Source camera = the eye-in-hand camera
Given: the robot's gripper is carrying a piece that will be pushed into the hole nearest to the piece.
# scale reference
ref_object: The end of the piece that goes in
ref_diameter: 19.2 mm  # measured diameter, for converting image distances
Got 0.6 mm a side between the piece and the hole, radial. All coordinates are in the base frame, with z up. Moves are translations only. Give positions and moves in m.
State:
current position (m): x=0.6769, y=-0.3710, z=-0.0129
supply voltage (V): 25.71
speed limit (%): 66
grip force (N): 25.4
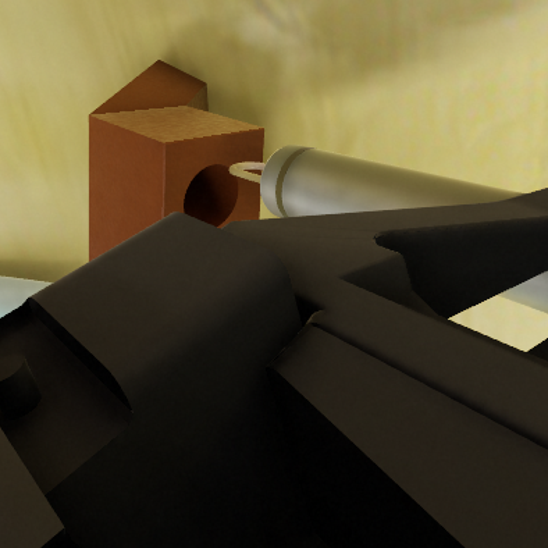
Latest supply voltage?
25.71 V
